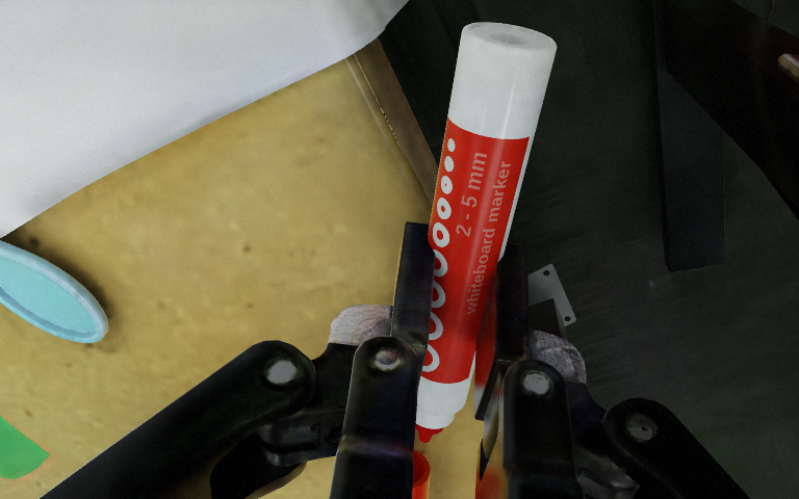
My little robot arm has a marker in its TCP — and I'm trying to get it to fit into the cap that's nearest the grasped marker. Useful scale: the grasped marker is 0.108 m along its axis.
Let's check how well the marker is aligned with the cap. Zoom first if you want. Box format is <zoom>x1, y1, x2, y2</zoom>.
<zoom>350, 299, 550, 499</zoom>
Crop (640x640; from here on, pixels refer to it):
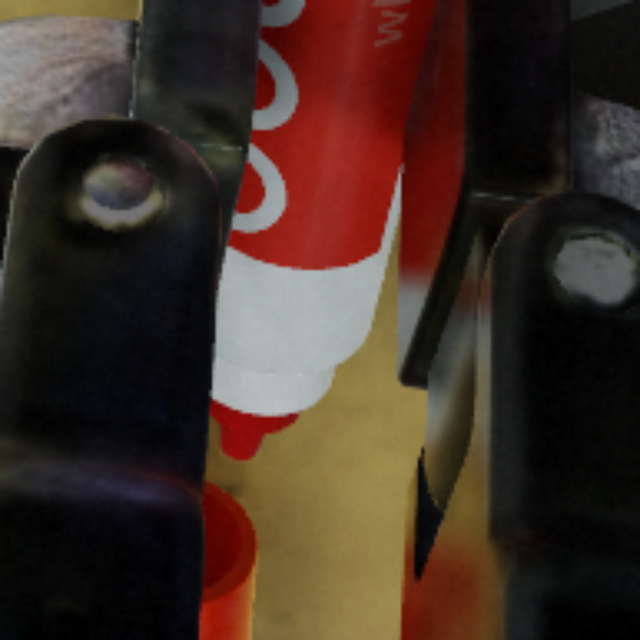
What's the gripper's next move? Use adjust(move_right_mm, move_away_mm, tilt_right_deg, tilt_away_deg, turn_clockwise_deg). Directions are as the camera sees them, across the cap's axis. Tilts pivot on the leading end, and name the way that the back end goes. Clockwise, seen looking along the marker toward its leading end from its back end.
adjust(-5.4, 6.5, -4, 2, 0)
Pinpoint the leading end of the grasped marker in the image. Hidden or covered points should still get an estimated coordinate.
[238, 446]
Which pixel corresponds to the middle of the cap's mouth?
[166, 536]
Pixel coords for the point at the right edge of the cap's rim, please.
[242, 545]
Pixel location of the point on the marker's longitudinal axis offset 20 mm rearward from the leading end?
[277, 265]
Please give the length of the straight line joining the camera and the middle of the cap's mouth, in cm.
21.7 cm
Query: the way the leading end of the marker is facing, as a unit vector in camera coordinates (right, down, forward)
[-0.13, 0.85, 0.51]
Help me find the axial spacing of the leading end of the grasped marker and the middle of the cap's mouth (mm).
18
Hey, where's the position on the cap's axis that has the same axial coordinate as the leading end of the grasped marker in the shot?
[182, 385]
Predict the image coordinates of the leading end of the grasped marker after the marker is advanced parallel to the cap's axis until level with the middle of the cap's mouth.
[220, 598]
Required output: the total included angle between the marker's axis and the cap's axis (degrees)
4
